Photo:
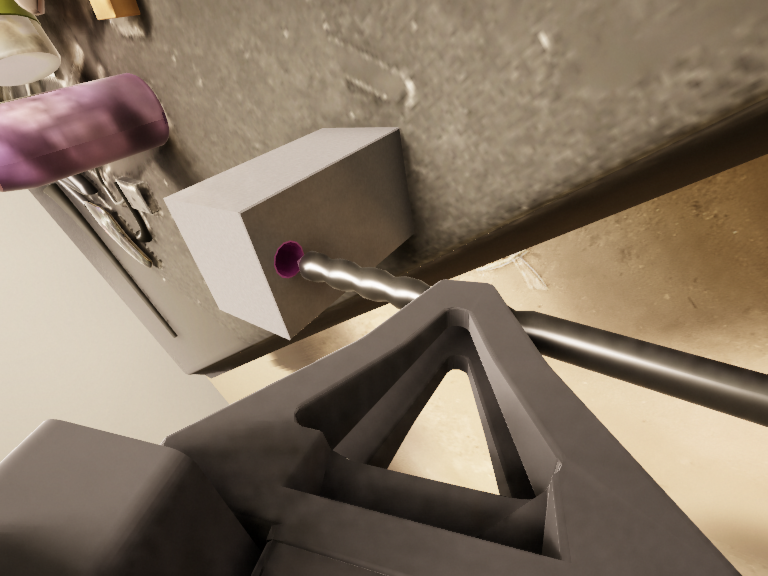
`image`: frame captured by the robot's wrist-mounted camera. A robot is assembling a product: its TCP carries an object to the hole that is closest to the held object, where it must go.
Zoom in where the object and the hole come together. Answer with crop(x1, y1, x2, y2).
crop(240, 200, 390, 350)
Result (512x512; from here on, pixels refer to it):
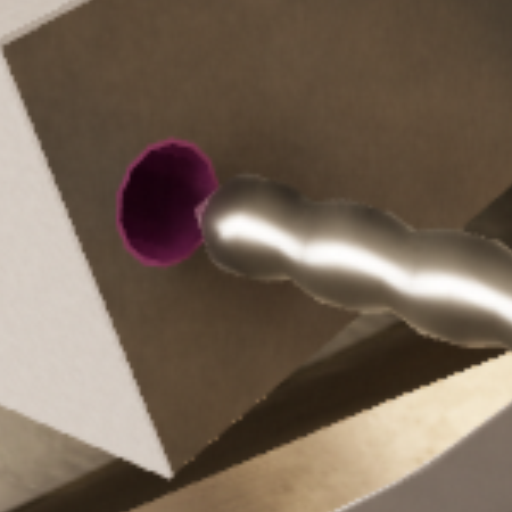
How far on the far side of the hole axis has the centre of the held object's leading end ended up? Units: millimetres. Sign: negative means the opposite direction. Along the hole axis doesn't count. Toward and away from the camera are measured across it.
3.0
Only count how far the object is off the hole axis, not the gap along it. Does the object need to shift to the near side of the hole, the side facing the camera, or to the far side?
near
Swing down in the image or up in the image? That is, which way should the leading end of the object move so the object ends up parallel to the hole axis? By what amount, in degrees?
down, 1.2°
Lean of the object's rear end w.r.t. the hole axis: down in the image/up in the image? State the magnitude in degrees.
down, 1.2°
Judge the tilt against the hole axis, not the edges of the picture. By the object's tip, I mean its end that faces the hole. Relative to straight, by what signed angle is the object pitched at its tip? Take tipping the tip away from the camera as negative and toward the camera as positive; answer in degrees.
+5.8°
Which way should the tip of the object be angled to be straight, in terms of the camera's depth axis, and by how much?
Away from the camera, 5.8°
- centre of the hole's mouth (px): (169, 203)
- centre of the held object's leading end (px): (194, 209)
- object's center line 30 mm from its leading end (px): (441, 282)
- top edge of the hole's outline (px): (184, 145)
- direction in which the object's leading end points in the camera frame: [-0.84, -0.25, 0.48]
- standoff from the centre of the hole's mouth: 0.5 mm
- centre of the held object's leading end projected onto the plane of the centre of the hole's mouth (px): (191, 208)
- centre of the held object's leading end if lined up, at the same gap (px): (172, 204)
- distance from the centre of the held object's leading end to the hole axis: 3.0 mm
